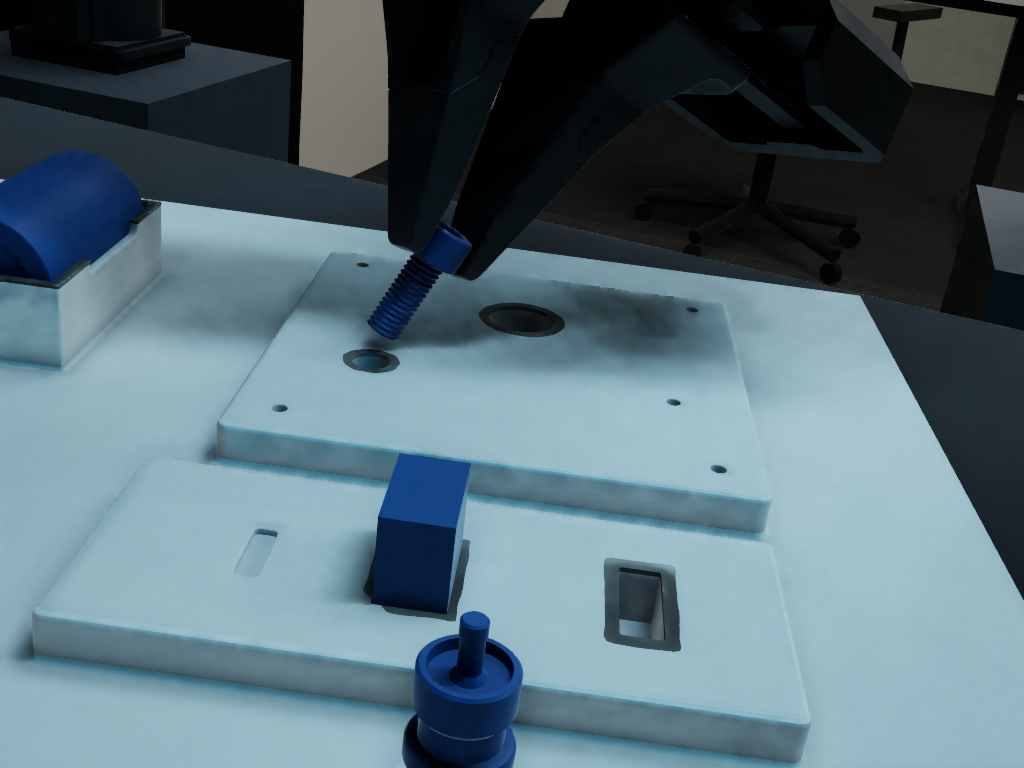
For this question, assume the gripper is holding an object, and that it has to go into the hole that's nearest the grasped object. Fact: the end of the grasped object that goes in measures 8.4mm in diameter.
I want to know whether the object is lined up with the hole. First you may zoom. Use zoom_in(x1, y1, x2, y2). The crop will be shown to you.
zoom_in(280, 210, 490, 420)
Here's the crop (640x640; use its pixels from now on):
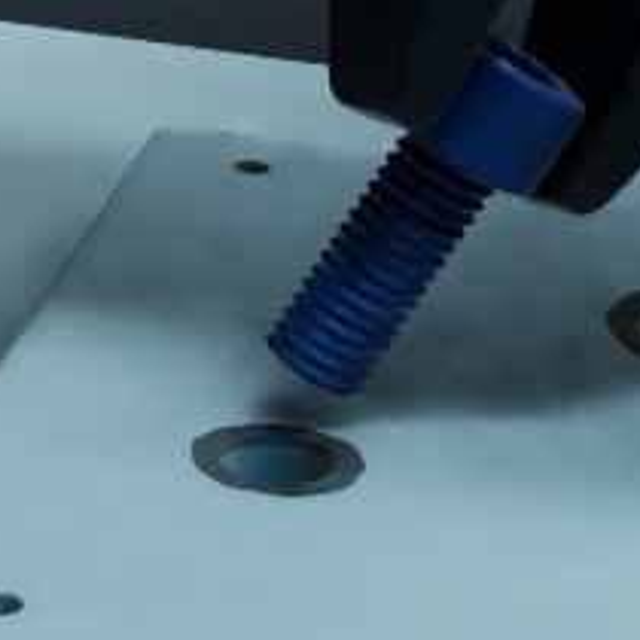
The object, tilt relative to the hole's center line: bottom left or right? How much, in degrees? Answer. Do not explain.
Left, 29°
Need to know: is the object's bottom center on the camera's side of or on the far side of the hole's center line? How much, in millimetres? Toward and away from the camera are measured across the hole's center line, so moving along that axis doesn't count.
Far side, 8 mm
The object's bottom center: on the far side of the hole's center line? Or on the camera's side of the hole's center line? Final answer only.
Far side
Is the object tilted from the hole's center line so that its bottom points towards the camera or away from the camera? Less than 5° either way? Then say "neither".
Towards
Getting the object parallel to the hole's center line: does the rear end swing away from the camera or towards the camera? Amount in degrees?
Towards, 6°
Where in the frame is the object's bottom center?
[310, 368]
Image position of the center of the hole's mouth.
[278, 458]
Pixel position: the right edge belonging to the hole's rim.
[338, 463]
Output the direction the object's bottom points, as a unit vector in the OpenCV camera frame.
[-0.57, 0.79, 0.22]
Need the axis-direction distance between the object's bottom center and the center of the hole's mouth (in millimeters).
4 mm
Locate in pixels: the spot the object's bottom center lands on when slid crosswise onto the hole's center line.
[281, 409]
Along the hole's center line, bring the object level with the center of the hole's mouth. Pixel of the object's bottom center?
[306, 416]
